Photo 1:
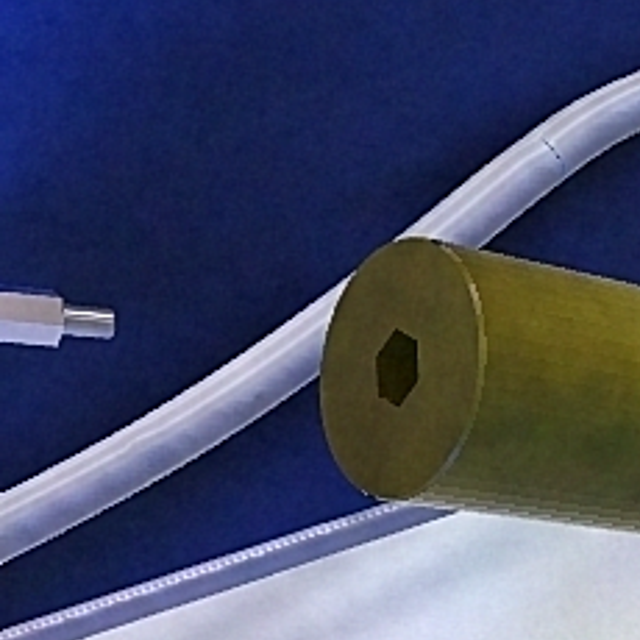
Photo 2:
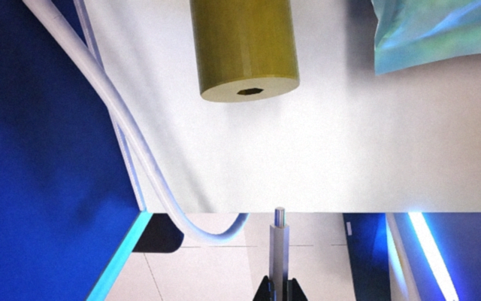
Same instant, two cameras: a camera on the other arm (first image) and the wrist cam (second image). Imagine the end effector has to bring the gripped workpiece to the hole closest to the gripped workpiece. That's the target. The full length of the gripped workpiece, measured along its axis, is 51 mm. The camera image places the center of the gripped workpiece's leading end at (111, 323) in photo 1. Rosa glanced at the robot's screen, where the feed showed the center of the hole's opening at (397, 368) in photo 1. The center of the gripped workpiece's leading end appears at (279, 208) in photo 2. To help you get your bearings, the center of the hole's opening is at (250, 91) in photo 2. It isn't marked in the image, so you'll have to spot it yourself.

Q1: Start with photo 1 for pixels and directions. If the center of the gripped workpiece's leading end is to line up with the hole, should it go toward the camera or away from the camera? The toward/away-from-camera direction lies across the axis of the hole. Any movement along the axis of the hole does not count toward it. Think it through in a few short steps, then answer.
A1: Photo 1: leading end at (111, 323), hole at (397, 368)
Photo 2: leading end at (279, 208), hole at (250, 91)
Let g be the gap along the axis, d the offset away from photo 1's camera, and s the offset downward in photo 1
s ≈ 0.6 mm
In photo 1 it looks 26.0 mm out along the axis: 0.83 g + 0.55 d = 26.0
In photo 2 it looks 4.5 mm across the axis (right is positive): -0.94 d + 0.34 s = 4.5
Solving: g = 34.4 mm, d = -4.6 mm
So: Away
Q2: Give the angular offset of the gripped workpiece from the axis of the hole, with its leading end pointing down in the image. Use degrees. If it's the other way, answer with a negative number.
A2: -5
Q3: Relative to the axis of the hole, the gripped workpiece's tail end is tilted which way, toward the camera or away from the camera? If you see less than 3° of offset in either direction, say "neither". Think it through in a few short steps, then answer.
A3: If it were straight, the gripped workpiece would be seen about 62° from end-on
It's seen about 71° from end-on
Its tail end leans 71 - 62 = 9° away from the camera, so its leading end points toward the camera
So: Away
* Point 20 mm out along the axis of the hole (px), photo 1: (224, 337)
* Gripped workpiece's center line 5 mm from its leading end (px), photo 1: (56, 318)
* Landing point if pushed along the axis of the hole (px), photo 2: (265, 89)
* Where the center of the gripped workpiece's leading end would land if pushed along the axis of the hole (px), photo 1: (421, 378)
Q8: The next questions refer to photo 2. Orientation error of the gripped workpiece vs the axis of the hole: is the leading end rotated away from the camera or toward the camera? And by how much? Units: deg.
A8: 8° toward
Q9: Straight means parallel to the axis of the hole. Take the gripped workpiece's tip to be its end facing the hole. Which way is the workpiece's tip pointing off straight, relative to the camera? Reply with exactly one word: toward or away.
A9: toward
